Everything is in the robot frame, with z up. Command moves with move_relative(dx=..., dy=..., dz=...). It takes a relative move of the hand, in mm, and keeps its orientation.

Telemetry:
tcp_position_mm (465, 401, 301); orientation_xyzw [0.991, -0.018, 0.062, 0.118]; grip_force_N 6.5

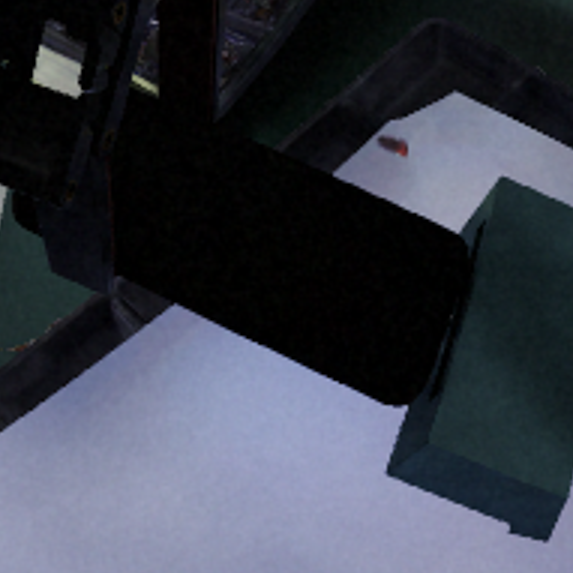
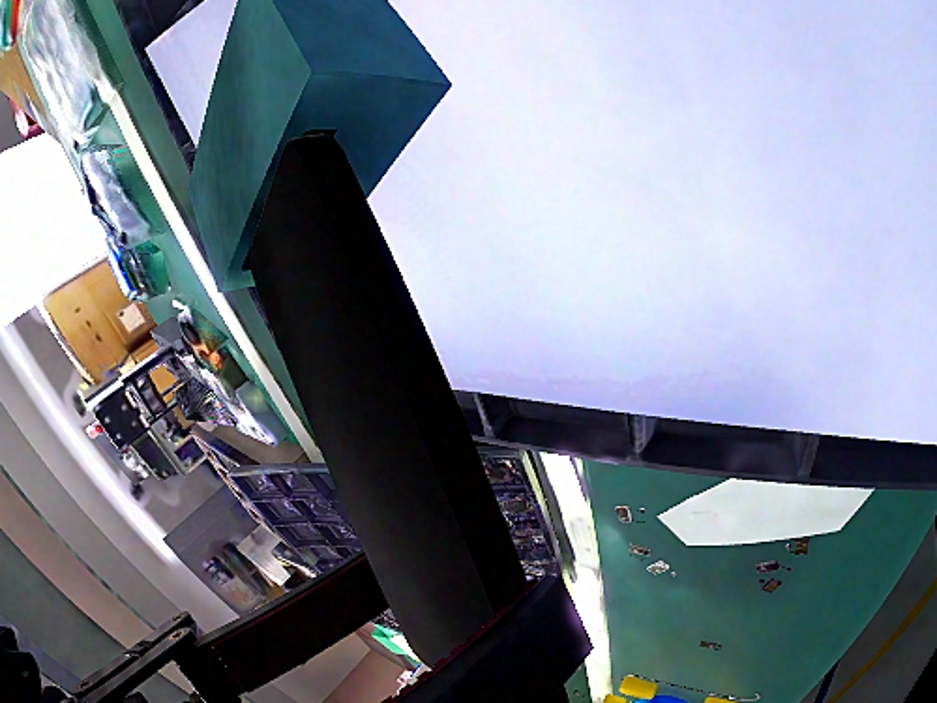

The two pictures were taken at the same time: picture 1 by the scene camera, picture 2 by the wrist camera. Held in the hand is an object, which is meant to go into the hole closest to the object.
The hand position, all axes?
(465, 401, 301)
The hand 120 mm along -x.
move_relative(dx=-120, dy=0, dz=0)
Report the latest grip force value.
6.5 N
